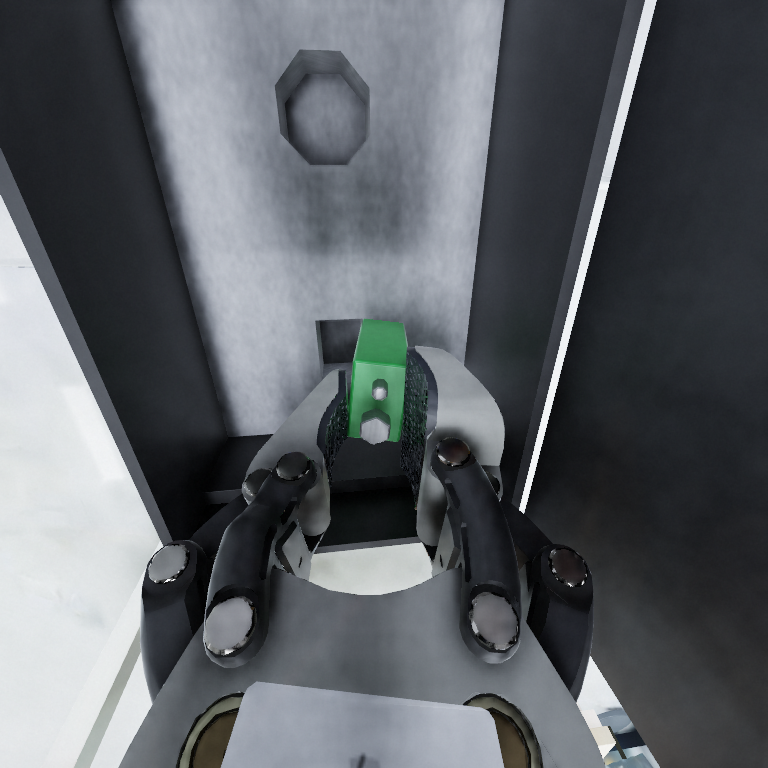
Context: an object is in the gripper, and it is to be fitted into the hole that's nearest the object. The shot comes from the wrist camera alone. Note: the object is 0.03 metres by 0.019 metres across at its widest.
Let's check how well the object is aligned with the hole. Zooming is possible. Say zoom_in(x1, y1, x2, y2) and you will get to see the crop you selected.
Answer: zoom_in(230, 270, 460, 500)
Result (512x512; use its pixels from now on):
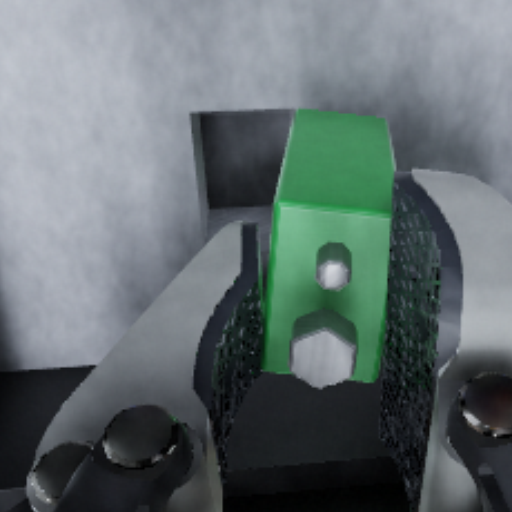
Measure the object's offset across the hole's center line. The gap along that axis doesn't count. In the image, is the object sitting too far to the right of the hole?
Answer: Yes
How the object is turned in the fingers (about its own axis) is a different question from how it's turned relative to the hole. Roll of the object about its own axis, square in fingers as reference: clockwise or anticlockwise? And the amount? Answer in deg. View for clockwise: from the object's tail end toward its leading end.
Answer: clockwise, 6.8°
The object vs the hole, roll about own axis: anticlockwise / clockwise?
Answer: clockwise
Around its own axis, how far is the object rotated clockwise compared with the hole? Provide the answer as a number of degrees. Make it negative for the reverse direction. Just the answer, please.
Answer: 7.3
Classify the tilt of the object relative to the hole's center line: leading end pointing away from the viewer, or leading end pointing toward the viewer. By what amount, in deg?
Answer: away, 2.6°
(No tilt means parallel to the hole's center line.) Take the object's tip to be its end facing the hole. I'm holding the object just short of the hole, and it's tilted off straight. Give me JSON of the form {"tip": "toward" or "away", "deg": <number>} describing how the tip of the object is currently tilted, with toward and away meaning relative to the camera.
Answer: {"tip": "away", "deg": 2.6}
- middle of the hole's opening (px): (247, 184)
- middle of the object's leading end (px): (333, 181)
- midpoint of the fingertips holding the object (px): (325, 234)
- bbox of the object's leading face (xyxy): [282, 105, 389, 250]
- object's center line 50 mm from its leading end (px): (328, 299)
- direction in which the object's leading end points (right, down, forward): [0.00, -0.44, 0.90]
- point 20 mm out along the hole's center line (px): (248, 225)
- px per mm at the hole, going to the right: 4.8
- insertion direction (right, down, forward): [-0.11, -0.47, 0.88]
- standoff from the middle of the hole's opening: 3 mm
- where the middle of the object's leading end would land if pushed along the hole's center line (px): (332, 176)
